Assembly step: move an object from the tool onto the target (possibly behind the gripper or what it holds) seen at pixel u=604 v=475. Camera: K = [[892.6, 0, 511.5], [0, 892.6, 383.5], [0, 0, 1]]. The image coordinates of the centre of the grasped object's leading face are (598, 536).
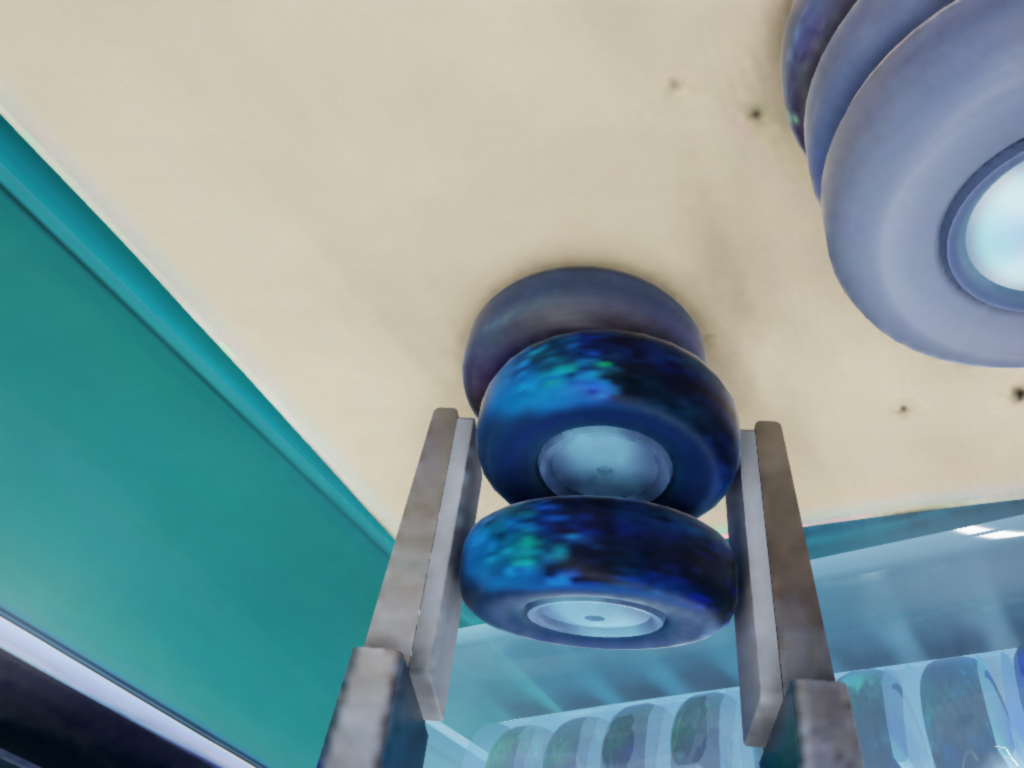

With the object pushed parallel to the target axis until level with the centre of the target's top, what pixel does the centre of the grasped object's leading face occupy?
(601, 502)
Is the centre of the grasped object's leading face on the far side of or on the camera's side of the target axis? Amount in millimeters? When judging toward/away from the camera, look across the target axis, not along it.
Far side, 7.6 mm
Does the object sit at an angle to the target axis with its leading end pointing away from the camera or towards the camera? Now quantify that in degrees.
Towards, 13.6°
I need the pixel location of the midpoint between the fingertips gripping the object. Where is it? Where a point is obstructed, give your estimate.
(602, 452)
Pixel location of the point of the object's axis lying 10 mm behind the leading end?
(595, 596)
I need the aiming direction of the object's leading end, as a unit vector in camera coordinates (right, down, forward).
[0.09, -0.87, 0.48]
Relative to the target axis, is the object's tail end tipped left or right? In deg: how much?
Right, 1.1°
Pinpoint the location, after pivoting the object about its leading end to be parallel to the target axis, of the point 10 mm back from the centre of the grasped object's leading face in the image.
(595, 590)
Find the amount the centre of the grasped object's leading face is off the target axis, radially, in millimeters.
7.6 mm
